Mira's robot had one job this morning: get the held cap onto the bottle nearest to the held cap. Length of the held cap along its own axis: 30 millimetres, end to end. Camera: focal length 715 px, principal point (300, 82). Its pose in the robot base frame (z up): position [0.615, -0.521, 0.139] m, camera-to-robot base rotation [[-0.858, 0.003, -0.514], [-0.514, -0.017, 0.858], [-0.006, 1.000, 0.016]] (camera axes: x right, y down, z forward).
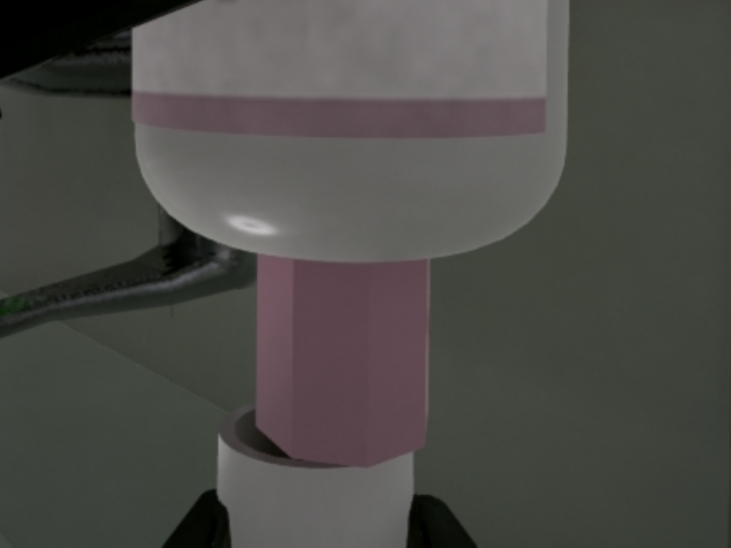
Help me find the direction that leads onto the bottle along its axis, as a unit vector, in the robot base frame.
[0.00, 0.00, -1.00]
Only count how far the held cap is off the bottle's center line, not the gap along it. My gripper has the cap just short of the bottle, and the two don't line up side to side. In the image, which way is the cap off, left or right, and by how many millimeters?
Left, 3.3 mm
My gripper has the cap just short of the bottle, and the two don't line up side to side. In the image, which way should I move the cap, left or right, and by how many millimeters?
Right, 3.3 mm
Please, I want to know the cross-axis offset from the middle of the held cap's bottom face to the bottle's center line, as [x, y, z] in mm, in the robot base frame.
[3.7, -11.6, 0.0]
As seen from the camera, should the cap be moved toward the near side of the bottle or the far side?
near
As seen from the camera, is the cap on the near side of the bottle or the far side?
far
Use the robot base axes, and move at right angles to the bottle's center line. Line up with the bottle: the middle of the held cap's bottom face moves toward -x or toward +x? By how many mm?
3.7 mm +x
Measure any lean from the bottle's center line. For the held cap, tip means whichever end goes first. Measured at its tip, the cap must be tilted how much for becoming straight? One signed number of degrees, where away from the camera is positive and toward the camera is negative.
-7°
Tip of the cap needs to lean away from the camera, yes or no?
No
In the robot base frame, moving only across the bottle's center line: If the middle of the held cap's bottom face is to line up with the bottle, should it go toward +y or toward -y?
-y
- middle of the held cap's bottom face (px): (315, 427)
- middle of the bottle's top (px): (344, 420)
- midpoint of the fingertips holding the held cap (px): (314, 545)
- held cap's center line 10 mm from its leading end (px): (314, 513)
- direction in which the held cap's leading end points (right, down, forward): [0.01, -0.99, 0.11]
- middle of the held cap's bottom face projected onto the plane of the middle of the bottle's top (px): (315, 373)
